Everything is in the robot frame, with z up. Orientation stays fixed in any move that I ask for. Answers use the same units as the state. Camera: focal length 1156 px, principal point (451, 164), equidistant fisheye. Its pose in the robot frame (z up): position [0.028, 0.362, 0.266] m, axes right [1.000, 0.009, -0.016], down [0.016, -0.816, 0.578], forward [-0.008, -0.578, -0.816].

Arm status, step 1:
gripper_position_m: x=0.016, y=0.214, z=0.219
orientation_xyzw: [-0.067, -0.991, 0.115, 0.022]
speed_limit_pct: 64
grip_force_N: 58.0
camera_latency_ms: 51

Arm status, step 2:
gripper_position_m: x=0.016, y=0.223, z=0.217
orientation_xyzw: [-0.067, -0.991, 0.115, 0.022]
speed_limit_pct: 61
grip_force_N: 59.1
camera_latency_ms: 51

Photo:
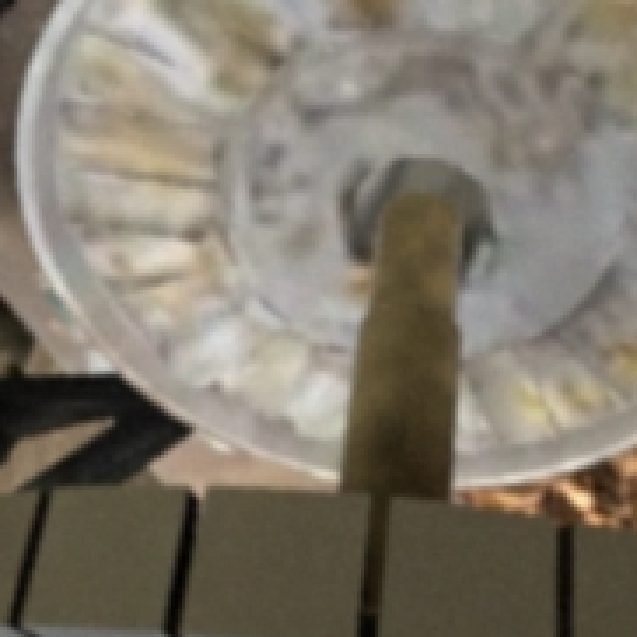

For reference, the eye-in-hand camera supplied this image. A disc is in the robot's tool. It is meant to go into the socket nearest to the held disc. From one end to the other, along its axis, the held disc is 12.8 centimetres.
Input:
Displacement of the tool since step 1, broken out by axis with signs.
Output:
x=0.000, y=0.009, z=-0.002
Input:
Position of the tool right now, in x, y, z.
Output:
x=0.016, y=0.223, z=0.217
